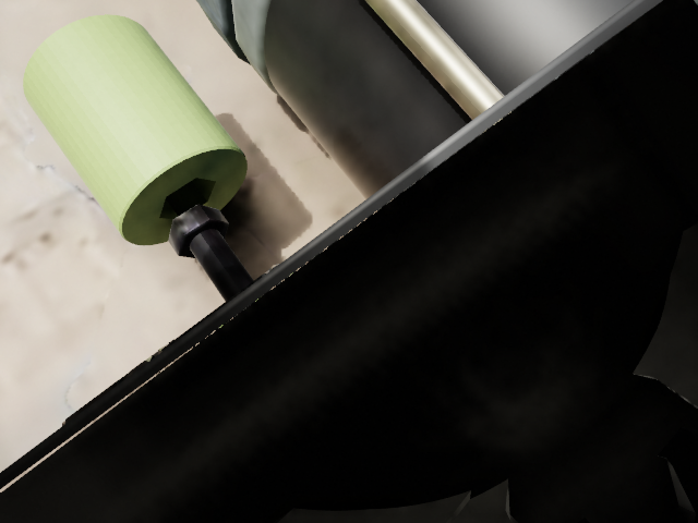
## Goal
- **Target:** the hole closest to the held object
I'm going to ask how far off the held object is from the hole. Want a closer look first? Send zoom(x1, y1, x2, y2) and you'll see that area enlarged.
zoom(80, 140, 250, 310)
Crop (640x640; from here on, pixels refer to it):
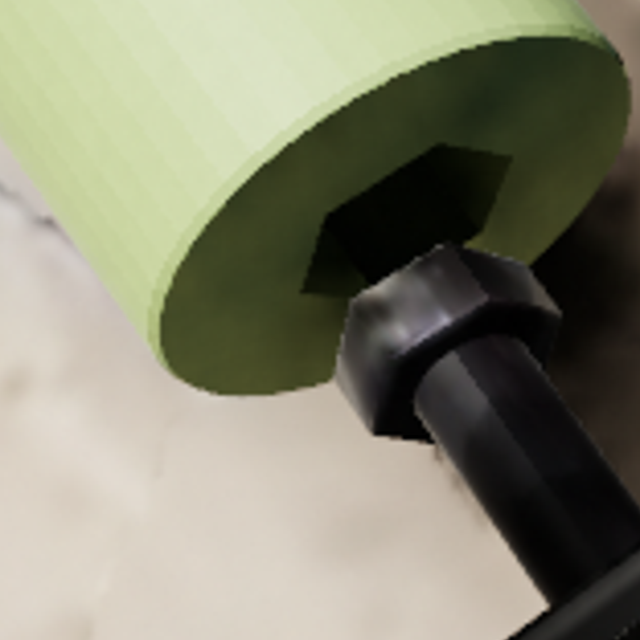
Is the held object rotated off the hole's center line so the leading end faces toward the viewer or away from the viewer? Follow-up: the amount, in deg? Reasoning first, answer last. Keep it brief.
If it were straight, the held object would be seen about 66° from end-on
It's seen about 56° from end-on
Its back end leans 66 - 56 = 10° toward the viewer, so its leading end points away from the viewer
Answer: away, 10°
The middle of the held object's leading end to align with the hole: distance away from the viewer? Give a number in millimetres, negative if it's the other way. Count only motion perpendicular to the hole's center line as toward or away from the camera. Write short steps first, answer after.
Leading end at (426, 315), hole at (407, 224)
Gap along the axis ≈ 3.8 mm
Pushed straight in, it lands at (391, 268)
Its miss has a component of 26.8 px away from the viewer
Scale that way ≈ 7.43 px/mm
Offset = 26.8 / 7.43 = 3.6 mm
Answer: -3.6
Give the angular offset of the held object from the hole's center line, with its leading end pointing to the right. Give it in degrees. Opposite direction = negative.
1
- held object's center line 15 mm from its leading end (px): (552, 495)
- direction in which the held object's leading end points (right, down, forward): [-0.58, -0.72, 0.38]
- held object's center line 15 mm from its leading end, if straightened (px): (568, 506)
